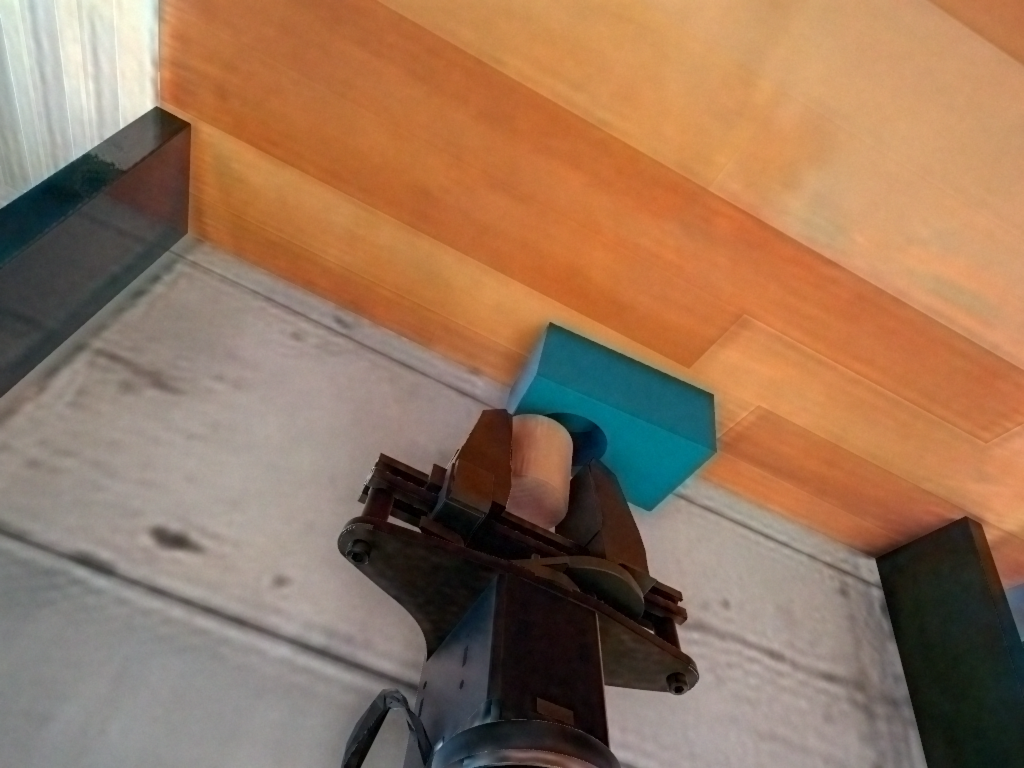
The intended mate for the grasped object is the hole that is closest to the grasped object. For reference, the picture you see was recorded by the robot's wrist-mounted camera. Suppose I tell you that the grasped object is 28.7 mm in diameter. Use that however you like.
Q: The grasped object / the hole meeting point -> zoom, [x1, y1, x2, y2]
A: [400, 340, 640, 580]
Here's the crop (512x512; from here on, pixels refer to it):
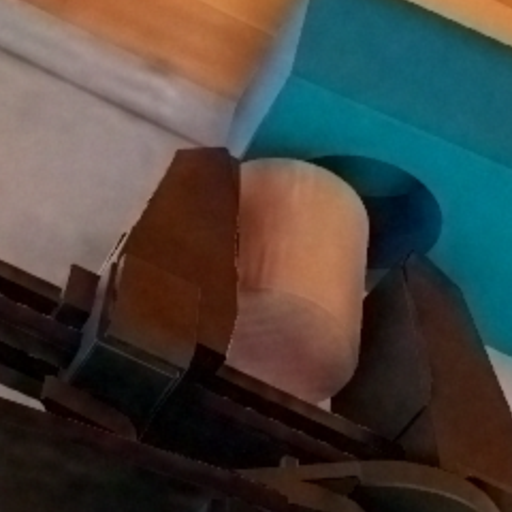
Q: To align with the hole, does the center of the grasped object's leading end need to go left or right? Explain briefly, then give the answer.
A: Leading end at [284, 219], hole at [355, 214]
Gap along the axis ≈ 4.6 mm
Pushed straight in, it lands at [288, 199]
Its miss has a component of 68.5 px left
Scale that way ≈ 5.84 px/mm
Offset = 68.5 / 5.84 = 11.7 mm
Answer: Right
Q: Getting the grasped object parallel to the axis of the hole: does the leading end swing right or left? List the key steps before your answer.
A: Leading end at [284, 219]
20 mm back along its center line: [270, 308]
If it were straight, that would be at [262, 314]
The difference has a component of 7.1 px right
At about 6.34 px/mm, that's 7.1 / 6.34 = 1.1 mm
Its tail end leans asin(1.1 / 20) = 3° that way, so its leading end points left
Answer: Right
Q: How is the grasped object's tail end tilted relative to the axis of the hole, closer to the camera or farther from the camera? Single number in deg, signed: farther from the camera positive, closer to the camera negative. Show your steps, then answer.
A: Leading end at [284, 219]
20 mm back along its center line: [270, 308]
If it were straight, that would be at [262, 314]
The difference has a component of 7.3 px closer to the camera
At about 3.7 px/mm, that's 7.3 / 3.7 = 2.0 mm
Its tail end leans asin(2.0 / 20) = 6° that way, so its leading end points farther from the camera
Answer: -6
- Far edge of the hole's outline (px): [343, 266]
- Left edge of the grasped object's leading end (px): [200, 205]
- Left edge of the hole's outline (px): [271, 196]
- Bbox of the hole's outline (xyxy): [271, 154, 442, 269]
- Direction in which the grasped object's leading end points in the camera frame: [0.14, -0.62, 0.77]
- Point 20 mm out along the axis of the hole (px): [338, 308]
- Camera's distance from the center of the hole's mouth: 21.9 cm
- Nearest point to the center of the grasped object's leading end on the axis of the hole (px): [351, 235]
